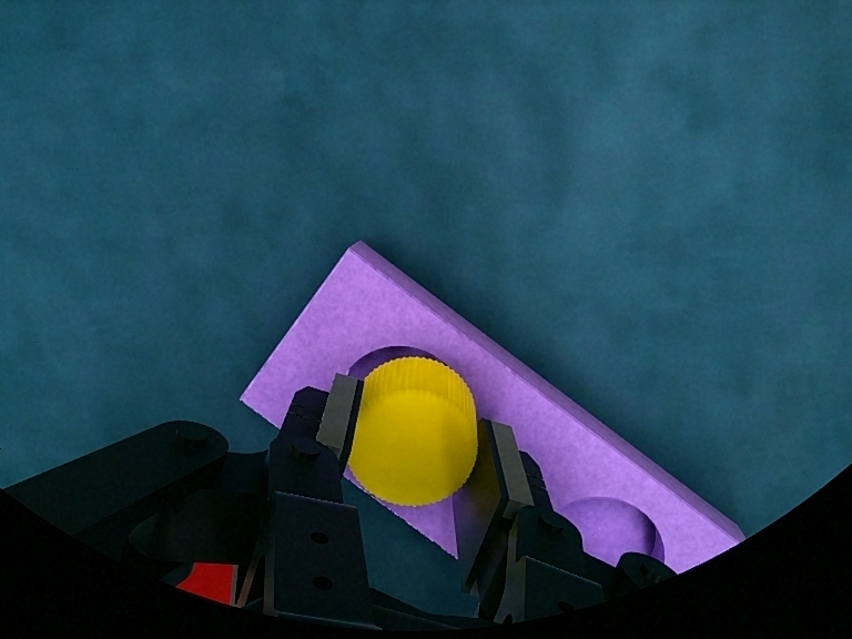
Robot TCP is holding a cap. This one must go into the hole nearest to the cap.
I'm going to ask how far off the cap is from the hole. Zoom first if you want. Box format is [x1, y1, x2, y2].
[210, 300, 480, 570]
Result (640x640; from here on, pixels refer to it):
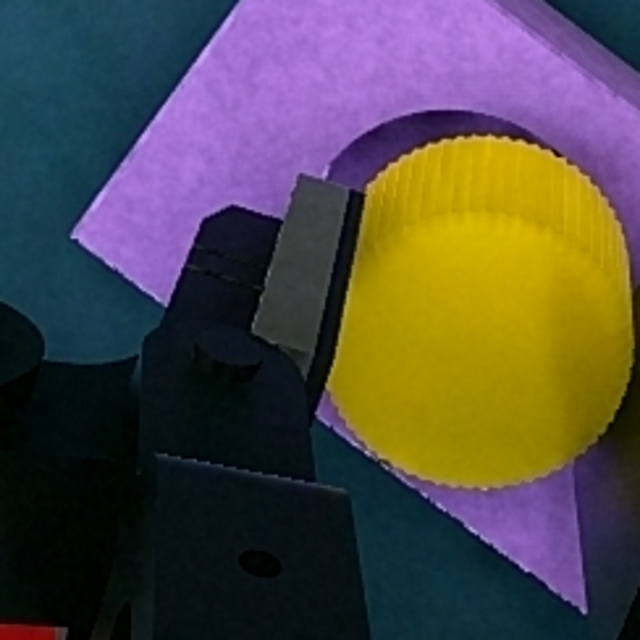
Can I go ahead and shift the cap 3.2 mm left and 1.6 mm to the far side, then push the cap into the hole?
No. Swing the cap's rear end 6 degrees left and 6 degrees to the near side, pivoting on its leading end. Then make that move, and slide it straight in.
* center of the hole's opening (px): [452, 261]
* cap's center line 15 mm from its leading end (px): [477, 340]
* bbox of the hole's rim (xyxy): [297, 109, 608, 407]
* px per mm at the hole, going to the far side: 9.2
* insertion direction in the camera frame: [0.09, -0.21, 0.97]
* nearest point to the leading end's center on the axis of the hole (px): [448, 271]
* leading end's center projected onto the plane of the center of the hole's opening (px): [486, 257]
